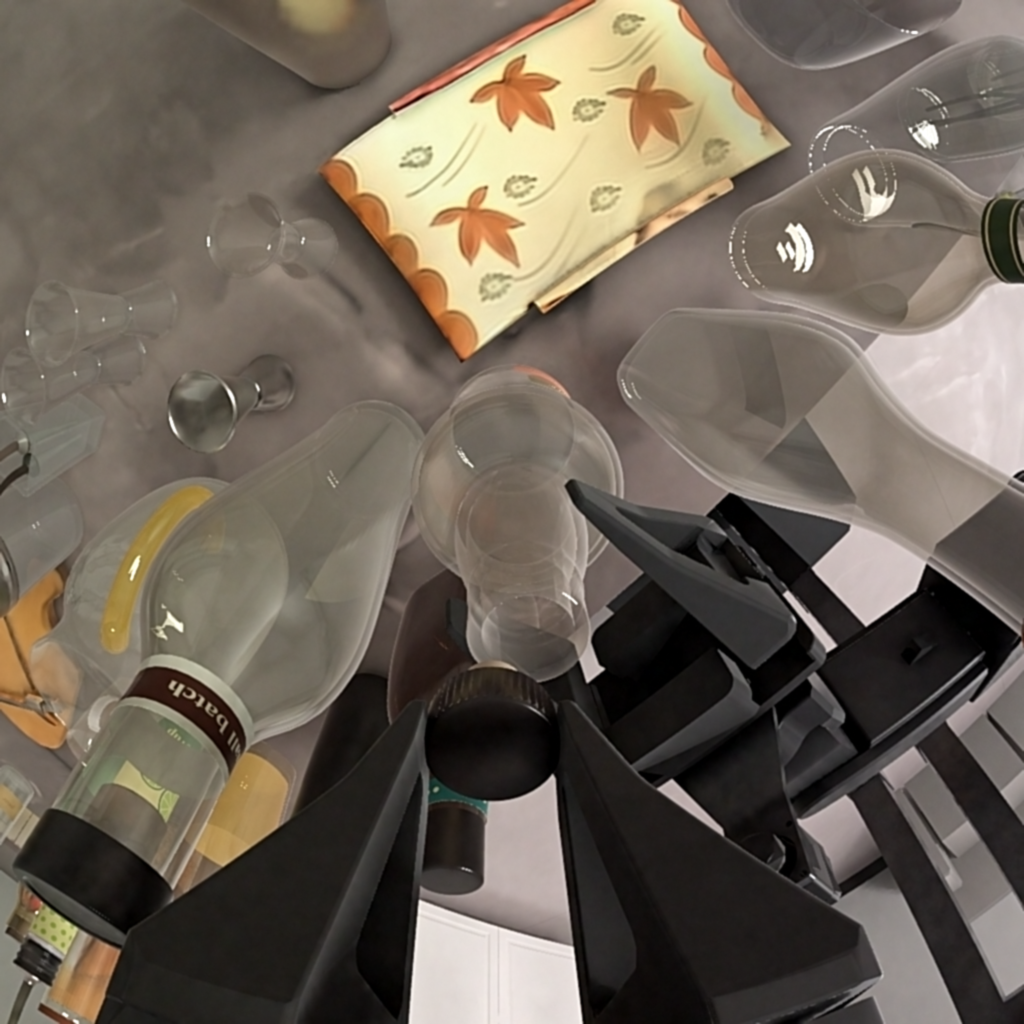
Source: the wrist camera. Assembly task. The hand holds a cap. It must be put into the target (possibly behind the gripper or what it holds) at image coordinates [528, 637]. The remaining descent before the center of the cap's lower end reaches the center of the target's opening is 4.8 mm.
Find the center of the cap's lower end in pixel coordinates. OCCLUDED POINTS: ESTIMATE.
(492,685)

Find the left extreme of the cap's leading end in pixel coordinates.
(460,686)

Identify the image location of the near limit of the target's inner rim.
(528,597)

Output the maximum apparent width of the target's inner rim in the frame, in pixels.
95 px

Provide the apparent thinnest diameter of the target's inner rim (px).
76 px

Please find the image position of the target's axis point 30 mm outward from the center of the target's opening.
(535,727)

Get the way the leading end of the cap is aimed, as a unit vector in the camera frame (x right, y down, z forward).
[-0.03, -0.20, 0.98]

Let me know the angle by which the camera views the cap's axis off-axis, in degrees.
31°

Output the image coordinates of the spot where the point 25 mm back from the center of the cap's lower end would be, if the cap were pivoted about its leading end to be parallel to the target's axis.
(490,763)

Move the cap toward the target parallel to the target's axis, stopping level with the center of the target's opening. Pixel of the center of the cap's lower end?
(492,673)

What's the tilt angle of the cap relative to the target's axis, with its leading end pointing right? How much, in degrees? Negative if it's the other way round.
-1

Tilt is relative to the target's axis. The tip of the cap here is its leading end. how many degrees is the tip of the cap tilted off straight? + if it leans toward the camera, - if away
-11°

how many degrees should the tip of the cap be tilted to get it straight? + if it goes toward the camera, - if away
+11°

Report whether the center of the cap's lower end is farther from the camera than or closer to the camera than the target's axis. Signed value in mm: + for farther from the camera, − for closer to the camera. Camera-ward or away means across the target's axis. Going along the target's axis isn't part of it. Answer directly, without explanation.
11.1

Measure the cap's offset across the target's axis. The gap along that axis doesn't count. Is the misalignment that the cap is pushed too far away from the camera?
Yes

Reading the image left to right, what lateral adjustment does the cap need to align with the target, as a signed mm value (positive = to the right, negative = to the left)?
+9.1 mm
